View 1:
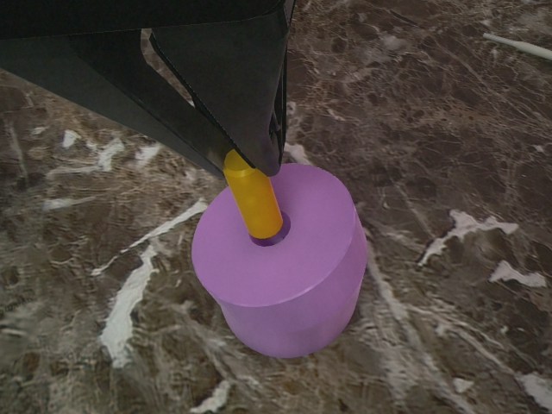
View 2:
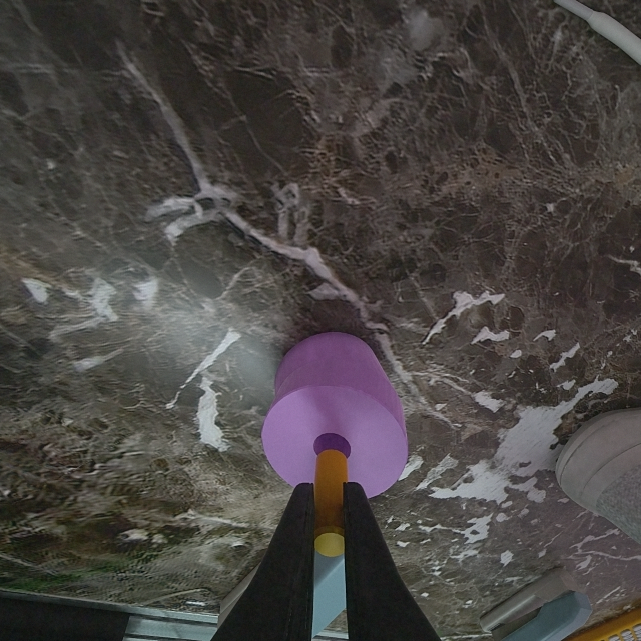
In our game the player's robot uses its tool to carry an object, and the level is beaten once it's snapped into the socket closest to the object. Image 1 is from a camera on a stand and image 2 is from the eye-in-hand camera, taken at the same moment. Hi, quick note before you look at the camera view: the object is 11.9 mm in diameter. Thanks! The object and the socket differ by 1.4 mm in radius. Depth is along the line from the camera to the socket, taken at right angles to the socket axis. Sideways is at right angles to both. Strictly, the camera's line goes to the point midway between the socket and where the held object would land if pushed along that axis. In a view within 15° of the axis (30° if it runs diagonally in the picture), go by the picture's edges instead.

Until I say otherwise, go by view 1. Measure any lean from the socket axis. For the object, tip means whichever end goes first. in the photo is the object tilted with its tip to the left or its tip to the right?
left
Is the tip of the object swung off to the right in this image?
No.
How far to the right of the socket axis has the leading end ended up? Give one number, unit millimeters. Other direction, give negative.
-0.8
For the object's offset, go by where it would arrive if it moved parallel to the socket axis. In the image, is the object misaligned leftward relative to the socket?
Yes
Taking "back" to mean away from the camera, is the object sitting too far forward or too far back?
too far forward
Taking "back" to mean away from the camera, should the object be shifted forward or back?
back
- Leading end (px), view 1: [265, 225]
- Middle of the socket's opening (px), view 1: [269, 227]
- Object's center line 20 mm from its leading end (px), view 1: [250, 185]
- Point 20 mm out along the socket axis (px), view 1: [248, 190]
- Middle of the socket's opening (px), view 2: [331, 448]
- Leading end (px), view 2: [331, 459]
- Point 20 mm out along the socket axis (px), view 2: [324, 492]
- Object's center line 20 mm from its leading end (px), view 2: [331, 507]
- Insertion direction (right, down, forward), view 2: [0.16, -0.35, 0.92]
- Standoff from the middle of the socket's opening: 3.9 mm
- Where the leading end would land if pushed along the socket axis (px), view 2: [332, 452]
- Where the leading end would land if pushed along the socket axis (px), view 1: [269, 232]
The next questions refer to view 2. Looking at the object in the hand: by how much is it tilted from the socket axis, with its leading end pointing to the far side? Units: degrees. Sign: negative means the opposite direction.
2
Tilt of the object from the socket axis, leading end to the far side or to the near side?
Far side
